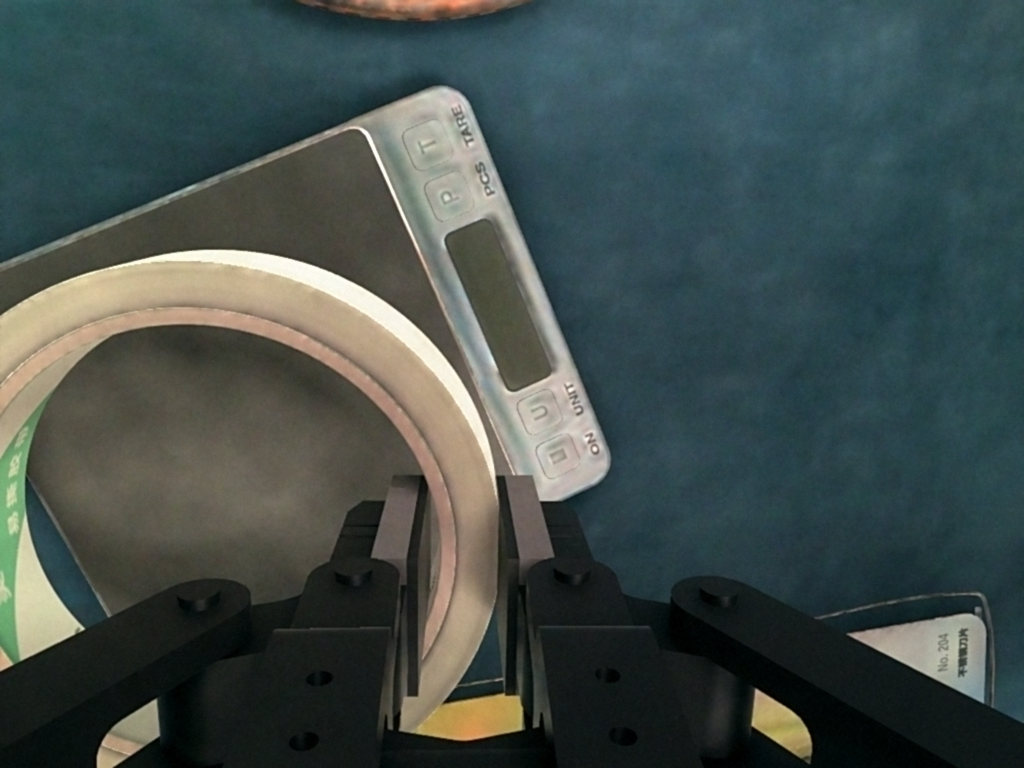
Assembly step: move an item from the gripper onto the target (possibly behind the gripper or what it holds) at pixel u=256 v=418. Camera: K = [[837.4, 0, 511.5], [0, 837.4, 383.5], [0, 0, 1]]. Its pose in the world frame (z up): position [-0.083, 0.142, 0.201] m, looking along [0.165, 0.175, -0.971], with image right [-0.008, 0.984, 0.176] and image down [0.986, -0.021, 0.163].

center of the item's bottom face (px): (236, 508)
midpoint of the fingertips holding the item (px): (462, 540)
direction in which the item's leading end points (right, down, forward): [-0.06, -0.23, 0.97]
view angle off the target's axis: 13°
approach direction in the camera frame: [-0.18, -0.16, 0.97]

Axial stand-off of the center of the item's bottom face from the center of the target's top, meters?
Can't tell exactly from nearly end-on: about 0.0190 to 0.0400 m. A side view would settle it.
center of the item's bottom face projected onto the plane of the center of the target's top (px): (256, 464)

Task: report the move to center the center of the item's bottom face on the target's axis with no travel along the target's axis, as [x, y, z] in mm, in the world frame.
[-10.7, 0.3, 0.0]

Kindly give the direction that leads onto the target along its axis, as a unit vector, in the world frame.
[0.00, 0.00, -1.00]

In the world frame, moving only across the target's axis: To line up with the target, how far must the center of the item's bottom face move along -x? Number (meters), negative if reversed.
0.0107

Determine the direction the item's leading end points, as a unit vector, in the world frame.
[-0.07, 0.11, -0.99]

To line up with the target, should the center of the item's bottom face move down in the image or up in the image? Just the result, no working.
up

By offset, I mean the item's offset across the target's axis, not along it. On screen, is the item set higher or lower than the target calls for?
lower

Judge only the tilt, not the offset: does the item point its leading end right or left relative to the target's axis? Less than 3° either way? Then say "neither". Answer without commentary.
right

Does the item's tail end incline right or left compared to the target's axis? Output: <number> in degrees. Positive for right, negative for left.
-7

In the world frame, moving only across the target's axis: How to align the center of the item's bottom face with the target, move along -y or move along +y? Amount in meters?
+y, 0.0003 m

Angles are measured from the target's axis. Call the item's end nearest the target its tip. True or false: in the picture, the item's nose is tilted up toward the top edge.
True

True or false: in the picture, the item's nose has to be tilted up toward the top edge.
False
